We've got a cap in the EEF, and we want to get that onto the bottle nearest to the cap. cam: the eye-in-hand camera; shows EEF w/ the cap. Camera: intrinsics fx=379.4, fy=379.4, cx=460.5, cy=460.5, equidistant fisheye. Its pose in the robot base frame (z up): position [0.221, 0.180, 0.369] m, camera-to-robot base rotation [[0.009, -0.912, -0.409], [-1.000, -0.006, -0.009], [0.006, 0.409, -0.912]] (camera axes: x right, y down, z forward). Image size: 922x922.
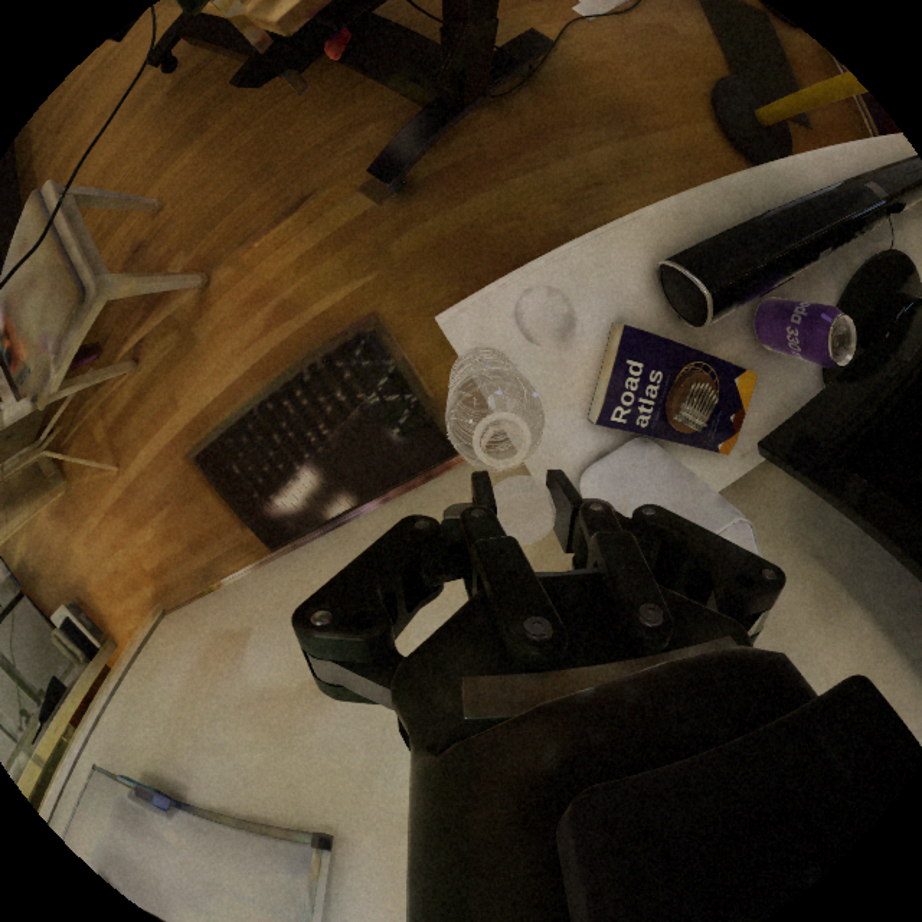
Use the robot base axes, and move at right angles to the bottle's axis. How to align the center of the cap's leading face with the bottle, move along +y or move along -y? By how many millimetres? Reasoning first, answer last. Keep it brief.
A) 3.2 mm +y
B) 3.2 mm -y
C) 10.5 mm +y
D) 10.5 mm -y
Move right ≈ 0.4 mm, along [0.31, -0.95, 0.00]
Move to the far side ≈ -11.6 mm, along [-0.95, -0.31, 0.00]
y: 0.4 × -0.95 + -11.6 × -0.31 = 3.2 mm
So: A
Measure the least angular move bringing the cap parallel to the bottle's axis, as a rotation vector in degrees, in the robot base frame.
[-1, 6, 0]
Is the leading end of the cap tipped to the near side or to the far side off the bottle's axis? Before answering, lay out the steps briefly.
Leading end at [518, 502]
10 mm back along its center line: [522, 516]
If it were straight, that would be at [521, 514]
The difference has a component of 2.0 px to the far side
At about 1.97 px/mm, that's 2.0 / 1.97 = 1.0 mm
Its rear end leans asin(1.0 / 10) = 6° that way, so its leading end points to the near side
So: near side
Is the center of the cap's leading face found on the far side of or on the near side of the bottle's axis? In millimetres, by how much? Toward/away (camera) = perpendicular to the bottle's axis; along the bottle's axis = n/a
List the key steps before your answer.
Leading end at [518, 502], bottle at [504, 449]
Gap along the axis ≈ 34.1 mm
Pushed straight on, it lands at [509, 469]
Its miss has a component of 20.3 px to the far side
Scale that way ≈ 1.76 px/mm
Offset = 20.3 / 1.76 = 11.5 mm
So: 11.5 mm to the far side
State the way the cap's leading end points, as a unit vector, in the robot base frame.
[0.10, 0.01, -0.99]
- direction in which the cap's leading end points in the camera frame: [-0.02, -0.50, 0.87]
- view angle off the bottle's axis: 23°
